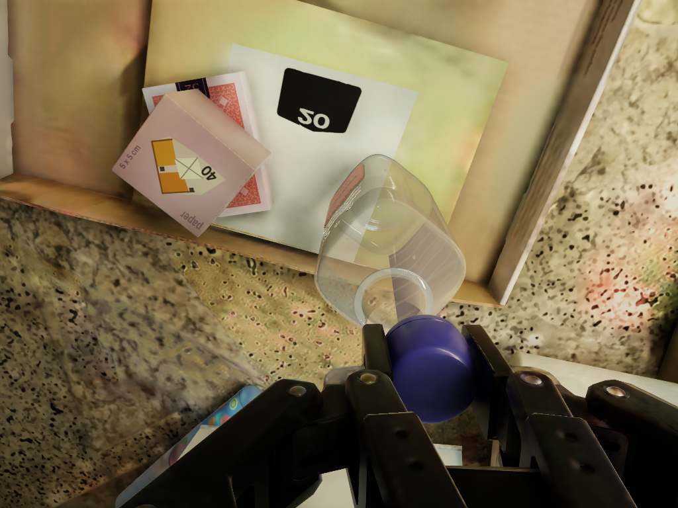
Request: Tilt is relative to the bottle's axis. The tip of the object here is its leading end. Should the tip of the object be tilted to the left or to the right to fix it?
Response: The tip should be tilted to the right.

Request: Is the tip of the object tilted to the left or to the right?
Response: The tip is tilted to the left.

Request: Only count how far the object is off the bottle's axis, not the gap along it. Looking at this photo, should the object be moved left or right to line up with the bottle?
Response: It should be moved left.

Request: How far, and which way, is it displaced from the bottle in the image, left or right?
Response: 7.8 mm right
